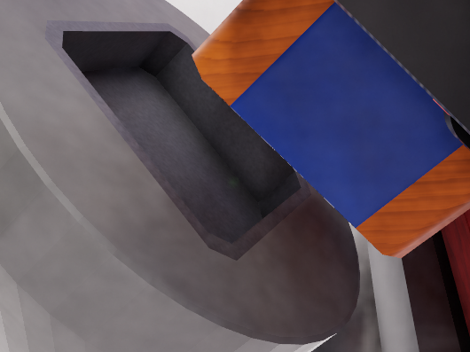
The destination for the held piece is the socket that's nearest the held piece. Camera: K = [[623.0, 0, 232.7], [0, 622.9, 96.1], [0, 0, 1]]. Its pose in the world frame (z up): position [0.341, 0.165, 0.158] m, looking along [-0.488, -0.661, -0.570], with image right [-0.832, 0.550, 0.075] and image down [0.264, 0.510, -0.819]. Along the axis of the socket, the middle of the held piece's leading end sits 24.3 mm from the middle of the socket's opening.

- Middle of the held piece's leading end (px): [313, 116]
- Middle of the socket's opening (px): [195, 118]
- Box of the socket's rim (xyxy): [49, 31, 305, 251]
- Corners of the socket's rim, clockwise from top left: [49, 31], [177, 31], [305, 183], [222, 251]
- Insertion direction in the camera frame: [-0.67, 0.65, 0.35]
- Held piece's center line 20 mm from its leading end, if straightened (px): [373, 63]
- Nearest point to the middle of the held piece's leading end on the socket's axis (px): [258, 56]
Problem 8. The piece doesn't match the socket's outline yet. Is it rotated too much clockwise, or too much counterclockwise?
It's rotated too much counterclockwise.
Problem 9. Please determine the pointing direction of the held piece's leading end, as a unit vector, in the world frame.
[0.52, -0.29, -0.81]
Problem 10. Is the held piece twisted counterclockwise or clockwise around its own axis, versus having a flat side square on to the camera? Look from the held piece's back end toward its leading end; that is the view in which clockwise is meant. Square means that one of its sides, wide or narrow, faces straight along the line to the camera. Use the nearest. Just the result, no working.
Counterclockwise
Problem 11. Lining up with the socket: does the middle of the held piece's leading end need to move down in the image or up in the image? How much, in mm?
Up, 20.5 mm
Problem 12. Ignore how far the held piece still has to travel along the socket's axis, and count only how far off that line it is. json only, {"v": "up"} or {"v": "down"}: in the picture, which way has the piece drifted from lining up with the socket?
{"v": "down"}
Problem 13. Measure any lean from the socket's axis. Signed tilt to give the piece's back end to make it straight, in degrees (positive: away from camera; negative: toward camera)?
+2.9°
